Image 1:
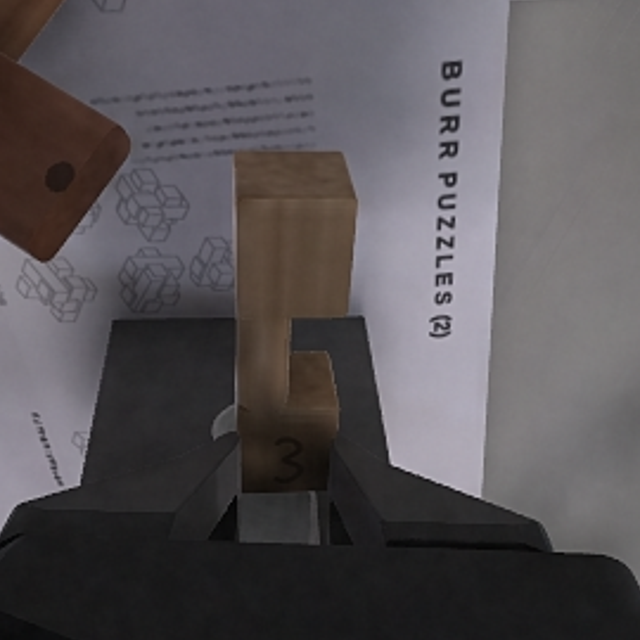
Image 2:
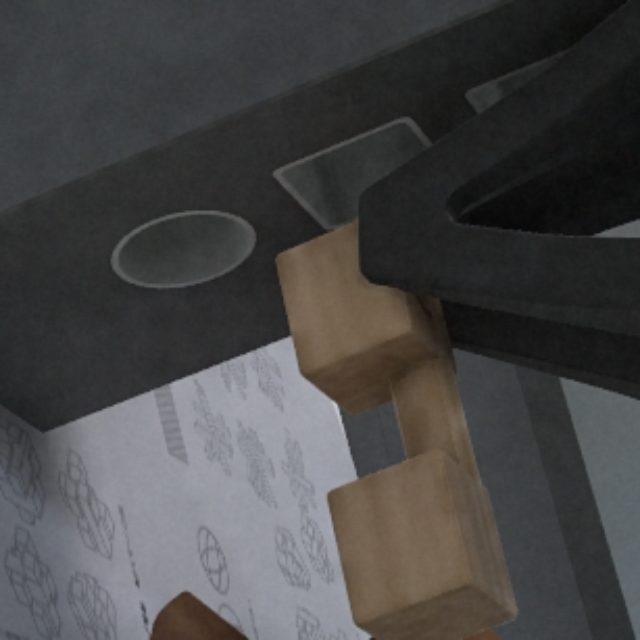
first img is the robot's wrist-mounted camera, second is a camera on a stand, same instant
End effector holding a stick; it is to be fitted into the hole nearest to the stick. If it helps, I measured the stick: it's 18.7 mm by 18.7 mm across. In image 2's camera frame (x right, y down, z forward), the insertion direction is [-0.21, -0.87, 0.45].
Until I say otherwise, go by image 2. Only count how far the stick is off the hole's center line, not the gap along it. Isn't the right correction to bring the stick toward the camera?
No
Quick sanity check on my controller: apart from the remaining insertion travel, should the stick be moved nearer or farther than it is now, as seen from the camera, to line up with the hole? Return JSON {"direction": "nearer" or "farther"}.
{"direction": "farther"}
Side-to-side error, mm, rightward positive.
-5.2 mm
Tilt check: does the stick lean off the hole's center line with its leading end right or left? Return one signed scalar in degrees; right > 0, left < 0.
+1
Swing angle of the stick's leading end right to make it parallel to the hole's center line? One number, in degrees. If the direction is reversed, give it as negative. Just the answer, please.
-1
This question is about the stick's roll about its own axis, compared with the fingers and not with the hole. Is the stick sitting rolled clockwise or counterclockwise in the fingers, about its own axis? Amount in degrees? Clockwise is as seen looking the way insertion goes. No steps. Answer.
Counterclockwise, 6 degrees
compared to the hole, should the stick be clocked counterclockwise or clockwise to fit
clockwise
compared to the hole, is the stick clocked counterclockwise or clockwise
counterclockwise
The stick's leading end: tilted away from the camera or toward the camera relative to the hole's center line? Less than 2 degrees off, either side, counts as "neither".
neither
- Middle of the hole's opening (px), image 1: (263, 528)
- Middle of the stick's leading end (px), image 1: (282, 463)
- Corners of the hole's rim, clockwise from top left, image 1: (213, 493), (310, 492), (316, 565), (211, 567)
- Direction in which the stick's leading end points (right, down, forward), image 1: [-0.04, 0.74, 0.67]
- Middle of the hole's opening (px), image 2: (366, 175)
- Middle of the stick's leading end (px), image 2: (352, 254)
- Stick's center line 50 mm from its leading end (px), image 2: (420, 547)
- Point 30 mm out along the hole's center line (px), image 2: (409, 341)
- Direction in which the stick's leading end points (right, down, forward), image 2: [-0.19, -0.86, 0.47]
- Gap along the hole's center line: 14.7 mm
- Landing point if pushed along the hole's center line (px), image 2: (332, 174)
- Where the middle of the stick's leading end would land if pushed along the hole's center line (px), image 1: (282, 513)
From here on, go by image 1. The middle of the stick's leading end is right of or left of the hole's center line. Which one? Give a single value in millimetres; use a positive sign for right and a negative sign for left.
+4.1
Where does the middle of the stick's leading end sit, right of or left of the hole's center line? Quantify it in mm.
Right, 4.1 mm
